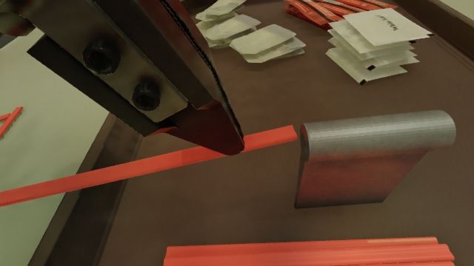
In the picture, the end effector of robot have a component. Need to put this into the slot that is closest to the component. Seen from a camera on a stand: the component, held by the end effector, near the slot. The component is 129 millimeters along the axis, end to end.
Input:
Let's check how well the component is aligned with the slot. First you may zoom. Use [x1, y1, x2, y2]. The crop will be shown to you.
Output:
[240, 80, 340, 180]
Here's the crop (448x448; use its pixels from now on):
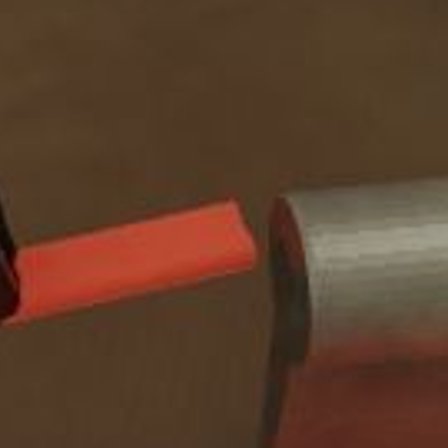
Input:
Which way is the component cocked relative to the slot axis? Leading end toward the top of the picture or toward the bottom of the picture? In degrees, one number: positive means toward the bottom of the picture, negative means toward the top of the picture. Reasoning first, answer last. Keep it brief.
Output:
Leading end at [244, 233]
10 mm back along its center line: [126, 260]
If it were straight, that would be at [123, 245]
The difference has a component of 15.2 px toward the bottom of the picture
At about 11.88 px/mm, that's 15.2 / 11.88 = 1.3 mm
Its back end leans asin(1.3 / 10) = 7° that way, so its leading end points toward the top of the picture
Answer: -7
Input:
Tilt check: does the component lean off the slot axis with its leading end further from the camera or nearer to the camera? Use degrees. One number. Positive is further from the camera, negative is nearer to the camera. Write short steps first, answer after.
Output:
If it were straight, the component would be seen about 80° from end-on
It's seen about 77° from end-on
Its back end leans 80 - 77 = 3° nearer to the camera, so its leading end points further from the camera
Answer: 3
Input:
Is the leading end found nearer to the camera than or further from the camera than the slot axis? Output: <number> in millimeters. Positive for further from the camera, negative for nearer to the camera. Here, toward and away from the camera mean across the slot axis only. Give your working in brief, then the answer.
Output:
Leading end at [244, 233], slot at [288, 281]
Gap along the axis ≈ 3.0 mm
Pushed straight in, it lands at [280, 230]
Its miss has a component of 1.8 px further from the camera
Scale that way ≈ 2.62 px/mm
Offset = 1.8 / 2.62 = 0.7 mm
Answer: 0.7
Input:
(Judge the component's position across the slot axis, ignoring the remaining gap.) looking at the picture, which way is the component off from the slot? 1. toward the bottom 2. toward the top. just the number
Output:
2
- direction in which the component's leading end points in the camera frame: [0.97, -0.22, -0.02]
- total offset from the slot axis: 4.3 mm
